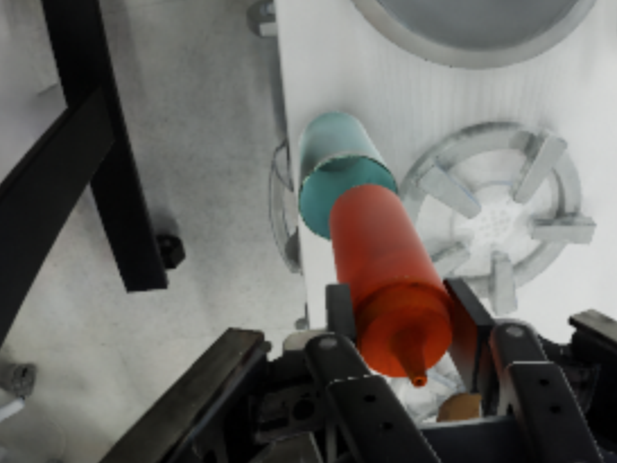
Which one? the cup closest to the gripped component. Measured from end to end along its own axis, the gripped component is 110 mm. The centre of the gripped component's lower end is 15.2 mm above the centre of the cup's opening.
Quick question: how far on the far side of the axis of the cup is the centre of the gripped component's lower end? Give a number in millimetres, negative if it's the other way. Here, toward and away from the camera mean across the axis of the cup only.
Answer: 3

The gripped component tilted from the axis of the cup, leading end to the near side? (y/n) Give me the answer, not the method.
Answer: No

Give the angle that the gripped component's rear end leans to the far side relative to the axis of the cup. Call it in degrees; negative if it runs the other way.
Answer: -9

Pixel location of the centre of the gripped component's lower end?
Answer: [367, 219]

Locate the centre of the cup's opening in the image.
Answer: [348, 200]

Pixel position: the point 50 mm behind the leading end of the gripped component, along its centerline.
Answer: [384, 275]

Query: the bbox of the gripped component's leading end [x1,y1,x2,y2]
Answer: [328, 183, 404, 253]

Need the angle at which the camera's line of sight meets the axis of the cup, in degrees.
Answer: 31°

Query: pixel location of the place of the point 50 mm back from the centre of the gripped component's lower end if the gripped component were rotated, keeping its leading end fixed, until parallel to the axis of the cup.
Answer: [388, 292]

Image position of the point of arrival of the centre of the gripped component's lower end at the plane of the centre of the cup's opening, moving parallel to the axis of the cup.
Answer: [362, 202]
